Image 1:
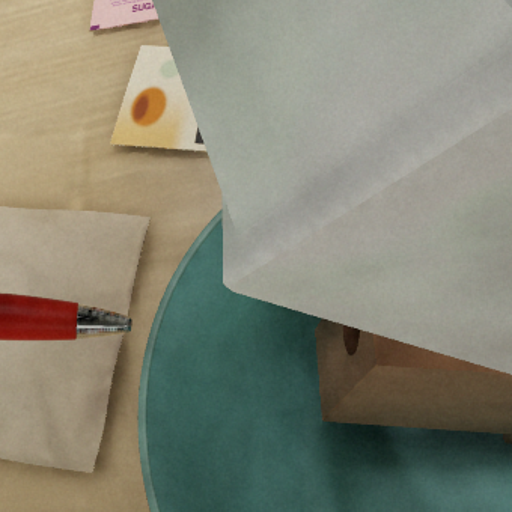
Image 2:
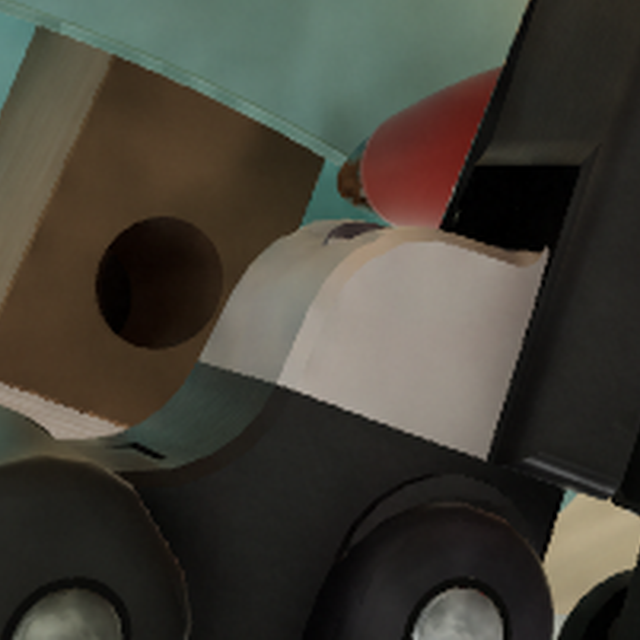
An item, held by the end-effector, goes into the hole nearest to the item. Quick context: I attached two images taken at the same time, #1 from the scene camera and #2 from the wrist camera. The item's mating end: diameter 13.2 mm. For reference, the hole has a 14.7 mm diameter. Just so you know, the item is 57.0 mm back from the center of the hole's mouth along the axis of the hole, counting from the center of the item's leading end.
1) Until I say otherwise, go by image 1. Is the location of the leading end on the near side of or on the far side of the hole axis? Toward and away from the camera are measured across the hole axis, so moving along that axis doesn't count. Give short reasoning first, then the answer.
Image 1: leading end at (131, 324), hole at (351, 327)
Image 2: leading end at (357, 181), hole at (160, 282)
Let g be the gap along the axis, d the offset away from image 1's camera, and s the offset downward in image 1
s ≈ 2.6 mm
In image 1 it looks 56.4 mm out along the axis: 0.96 g + 0.28 d = 56.4
In image 2 it looks 18.5 mm out along the axis: 0.27 g + 0.77 d - 0.58 s = 18.5
Solving: g = 57.0 mm, d = 6.0 mm
=> Far side
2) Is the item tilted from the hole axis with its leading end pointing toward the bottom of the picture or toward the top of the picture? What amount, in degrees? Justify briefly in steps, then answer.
Leading end at (131, 324)
30 mm back along its center line: (23, 317)
If it were straight, that would be at (24, 318)
The difference has a component of 0.6 px toward the top of the picture
At about 3.59 px/mm, that's 0.6 / 3.59 = 0.2 mm
Its tail end leans asin(0.2 / 30) = 0° that way
=> 0 degrees
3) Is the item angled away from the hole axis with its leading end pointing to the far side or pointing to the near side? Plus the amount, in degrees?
Far side, 2 degrees
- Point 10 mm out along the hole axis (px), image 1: (311, 325)
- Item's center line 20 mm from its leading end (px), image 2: (438, 165)
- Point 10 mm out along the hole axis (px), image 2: (185, 277)
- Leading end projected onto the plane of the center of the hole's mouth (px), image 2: (179, 229)
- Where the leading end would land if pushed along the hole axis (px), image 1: (344, 336)
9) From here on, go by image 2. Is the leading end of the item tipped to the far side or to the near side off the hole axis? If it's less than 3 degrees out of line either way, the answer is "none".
none
